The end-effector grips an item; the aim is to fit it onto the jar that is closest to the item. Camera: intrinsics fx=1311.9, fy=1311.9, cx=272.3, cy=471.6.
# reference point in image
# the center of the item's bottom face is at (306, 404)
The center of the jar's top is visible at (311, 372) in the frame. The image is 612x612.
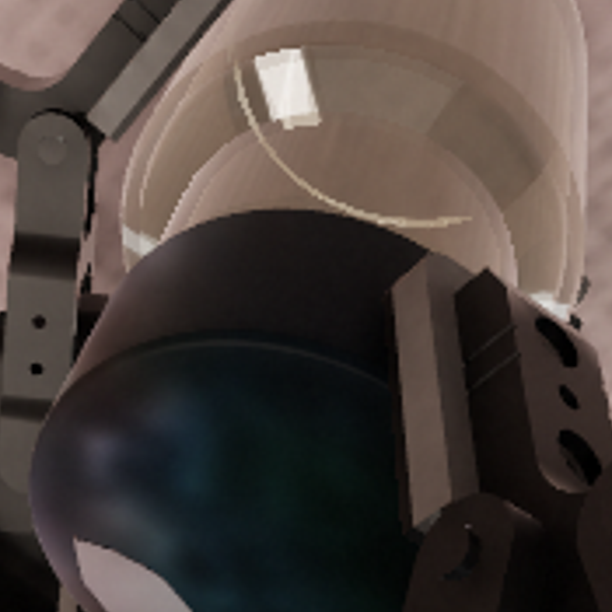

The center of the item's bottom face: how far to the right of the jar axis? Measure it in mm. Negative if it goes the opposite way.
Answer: 0.5

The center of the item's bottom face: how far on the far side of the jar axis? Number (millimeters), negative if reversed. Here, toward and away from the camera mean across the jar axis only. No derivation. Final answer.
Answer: -2.5

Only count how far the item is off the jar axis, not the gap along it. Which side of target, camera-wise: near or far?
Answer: Near.

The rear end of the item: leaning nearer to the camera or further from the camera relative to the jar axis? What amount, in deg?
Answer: further, 1°

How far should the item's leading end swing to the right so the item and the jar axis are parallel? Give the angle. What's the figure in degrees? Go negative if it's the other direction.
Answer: 0
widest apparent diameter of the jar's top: 387 px
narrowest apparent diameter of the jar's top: 314 px
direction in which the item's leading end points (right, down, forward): [0.19, -0.63, 0.75]
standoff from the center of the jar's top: 10.7 mm
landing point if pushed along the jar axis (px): (318, 360)
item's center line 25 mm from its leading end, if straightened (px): (272, 525)
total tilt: 1°
